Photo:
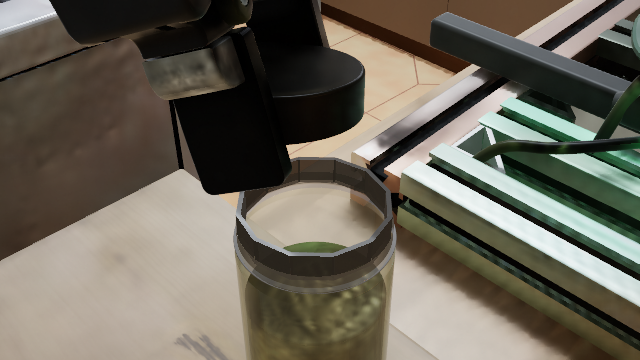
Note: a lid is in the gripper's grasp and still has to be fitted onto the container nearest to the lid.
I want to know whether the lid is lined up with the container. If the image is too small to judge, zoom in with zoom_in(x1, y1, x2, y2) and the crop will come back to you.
zoom_in(50, 0, 390, 340)
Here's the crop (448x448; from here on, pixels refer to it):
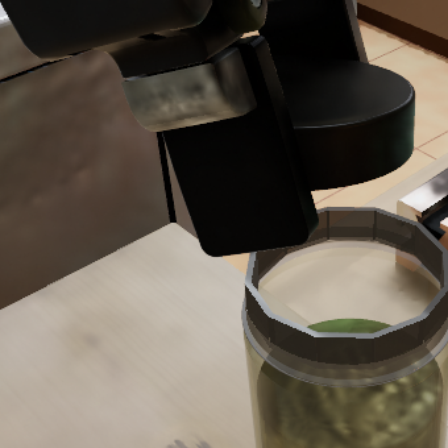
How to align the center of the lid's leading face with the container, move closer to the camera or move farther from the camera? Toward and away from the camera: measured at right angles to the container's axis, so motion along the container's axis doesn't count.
closer
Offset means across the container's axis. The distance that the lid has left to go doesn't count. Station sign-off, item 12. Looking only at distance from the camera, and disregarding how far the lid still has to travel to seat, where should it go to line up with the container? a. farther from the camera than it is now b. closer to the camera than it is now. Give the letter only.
b
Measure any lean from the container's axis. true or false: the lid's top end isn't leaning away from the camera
false
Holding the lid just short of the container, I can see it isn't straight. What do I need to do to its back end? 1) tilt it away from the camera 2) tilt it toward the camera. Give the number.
2
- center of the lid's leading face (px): x=291, y=145
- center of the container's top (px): x=347, y=267
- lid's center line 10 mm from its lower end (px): x=291, y=99
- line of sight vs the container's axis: 50.1 degrees
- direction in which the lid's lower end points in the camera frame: [-0.02, 0.90, 0.43]
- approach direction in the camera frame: [0.00, 0.79, 0.62]
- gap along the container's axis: 23.5 mm
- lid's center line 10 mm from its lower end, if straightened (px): x=289, y=103
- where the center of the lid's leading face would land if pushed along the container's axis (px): x=296, y=234
